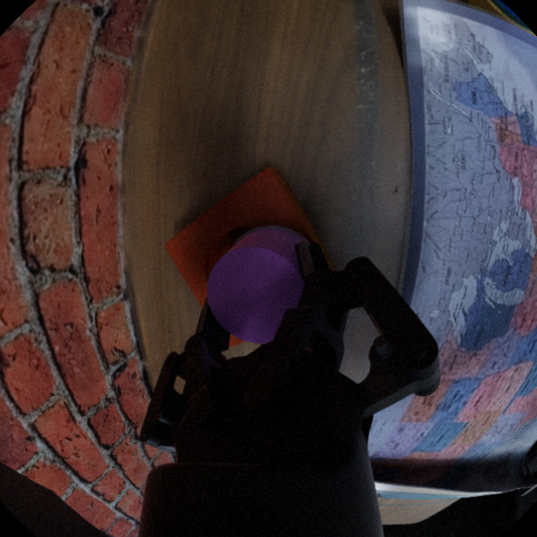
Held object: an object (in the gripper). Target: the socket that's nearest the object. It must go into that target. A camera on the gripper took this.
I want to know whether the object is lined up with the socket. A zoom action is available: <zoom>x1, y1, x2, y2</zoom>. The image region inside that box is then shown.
<zoom>160, 130, 420, 390</zoom>
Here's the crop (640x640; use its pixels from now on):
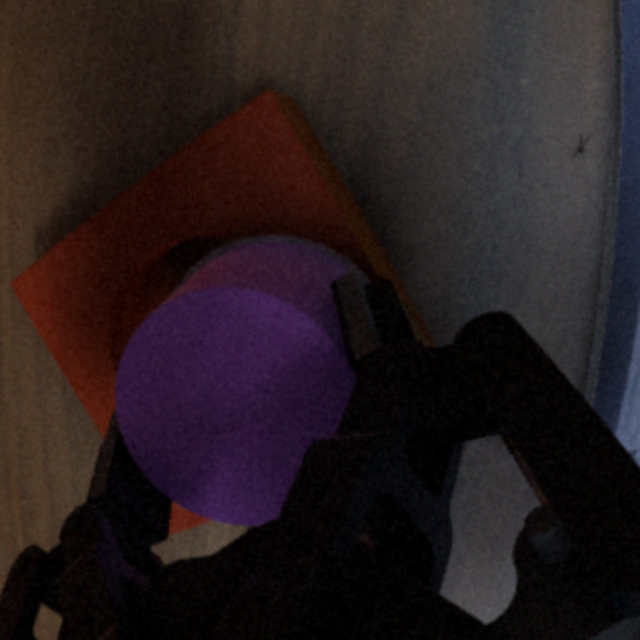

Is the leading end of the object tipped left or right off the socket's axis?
left

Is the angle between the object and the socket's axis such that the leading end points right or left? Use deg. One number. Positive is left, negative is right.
4.2

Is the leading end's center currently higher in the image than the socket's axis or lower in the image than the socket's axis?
higher

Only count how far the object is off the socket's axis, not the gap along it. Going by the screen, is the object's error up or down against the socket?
The error is up on the screen.

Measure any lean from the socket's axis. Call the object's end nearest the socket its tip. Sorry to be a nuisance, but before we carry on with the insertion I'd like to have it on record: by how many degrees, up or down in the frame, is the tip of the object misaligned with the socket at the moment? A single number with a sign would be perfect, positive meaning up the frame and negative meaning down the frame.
-4.4°

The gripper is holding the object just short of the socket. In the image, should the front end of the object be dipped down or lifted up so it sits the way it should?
up

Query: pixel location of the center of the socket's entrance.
[209, 354]

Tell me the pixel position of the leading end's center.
[276, 355]

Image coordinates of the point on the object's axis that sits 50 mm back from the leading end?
[233, 411]

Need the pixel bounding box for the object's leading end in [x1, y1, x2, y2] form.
[163, 234, 398, 465]

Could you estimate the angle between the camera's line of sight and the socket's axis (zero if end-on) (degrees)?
29.5°

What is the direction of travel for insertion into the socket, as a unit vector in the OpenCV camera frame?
[0.29, -0.31, 0.91]

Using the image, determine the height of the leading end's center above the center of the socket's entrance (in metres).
0.0053 m

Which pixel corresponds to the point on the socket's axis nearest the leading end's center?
[203, 359]

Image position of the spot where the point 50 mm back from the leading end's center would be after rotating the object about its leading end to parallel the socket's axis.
[219, 424]

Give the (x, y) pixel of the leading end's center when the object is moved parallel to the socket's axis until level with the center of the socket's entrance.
[280, 350]
